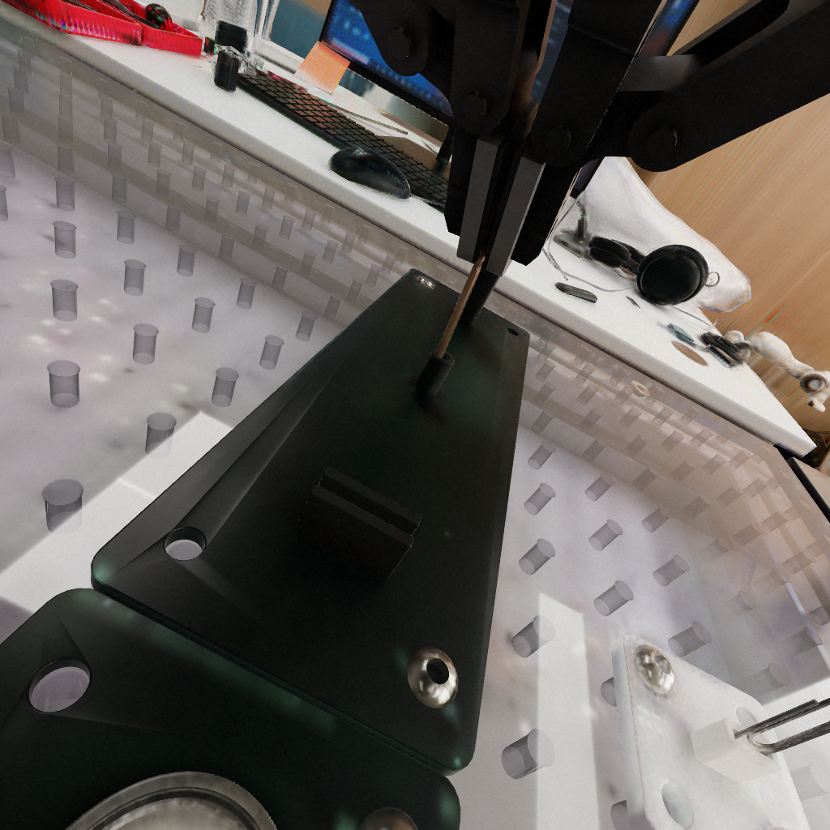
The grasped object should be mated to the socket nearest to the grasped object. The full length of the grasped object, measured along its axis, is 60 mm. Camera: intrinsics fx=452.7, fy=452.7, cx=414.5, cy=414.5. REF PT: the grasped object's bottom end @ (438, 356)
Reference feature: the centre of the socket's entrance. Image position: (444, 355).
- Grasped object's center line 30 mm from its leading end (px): (480, 260)
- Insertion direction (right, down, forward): [-0.41, 0.72, 0.56]
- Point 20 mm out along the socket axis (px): (474, 301)
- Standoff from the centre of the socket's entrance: 2 mm
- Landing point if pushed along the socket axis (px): (435, 361)
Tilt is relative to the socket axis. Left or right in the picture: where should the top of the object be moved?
Right
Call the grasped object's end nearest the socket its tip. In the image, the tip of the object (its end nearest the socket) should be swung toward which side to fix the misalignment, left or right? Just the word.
left
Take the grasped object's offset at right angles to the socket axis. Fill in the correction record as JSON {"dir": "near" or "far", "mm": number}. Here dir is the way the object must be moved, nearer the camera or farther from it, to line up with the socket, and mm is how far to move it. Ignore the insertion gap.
{"dir": "far", "mm": 6}
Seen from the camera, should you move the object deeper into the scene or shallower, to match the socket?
Deeper
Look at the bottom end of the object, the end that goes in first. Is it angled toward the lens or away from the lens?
toward
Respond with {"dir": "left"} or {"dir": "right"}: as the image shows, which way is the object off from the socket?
{"dir": "left"}
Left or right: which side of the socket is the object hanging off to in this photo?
left
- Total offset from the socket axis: 6 mm
